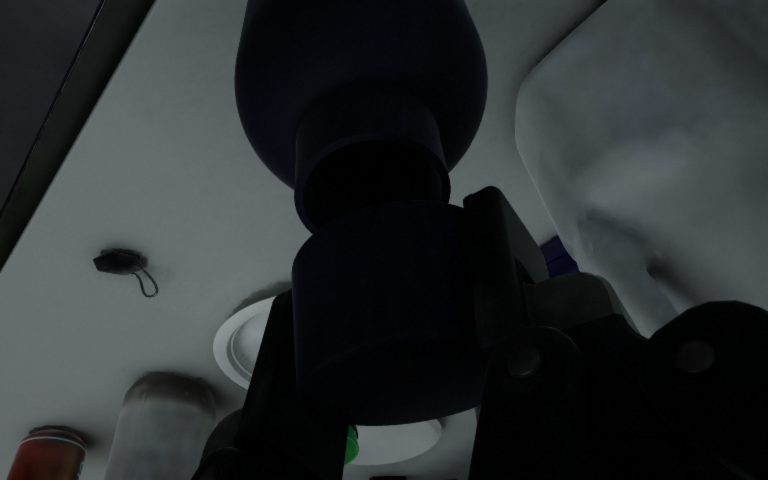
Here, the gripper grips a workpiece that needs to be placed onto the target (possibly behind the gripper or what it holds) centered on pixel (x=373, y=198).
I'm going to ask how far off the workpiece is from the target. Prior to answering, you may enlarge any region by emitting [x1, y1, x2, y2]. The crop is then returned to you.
[120, 30, 570, 480]
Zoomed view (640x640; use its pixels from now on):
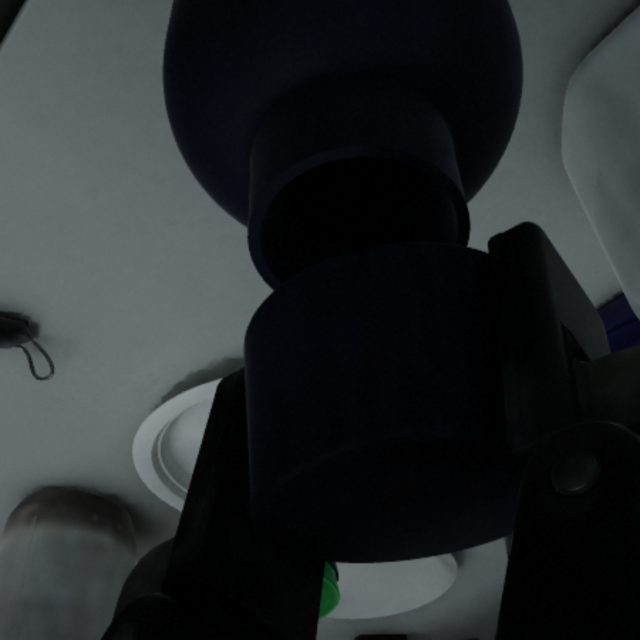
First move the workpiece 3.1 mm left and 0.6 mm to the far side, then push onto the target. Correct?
Not yet. Tilt the workpiece's rear end 2 deg left and 9 deg to the near side, pivoting on its leading end. Then make that move, and push it straight on.
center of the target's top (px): (360, 240)
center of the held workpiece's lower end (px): (391, 334)
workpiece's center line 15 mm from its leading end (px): (407, 427)
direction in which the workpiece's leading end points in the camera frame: [-0.13, -0.80, 0.58]
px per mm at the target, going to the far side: 4.6
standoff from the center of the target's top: 21.9 mm
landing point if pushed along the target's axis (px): (378, 234)
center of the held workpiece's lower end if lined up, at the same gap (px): (370, 339)
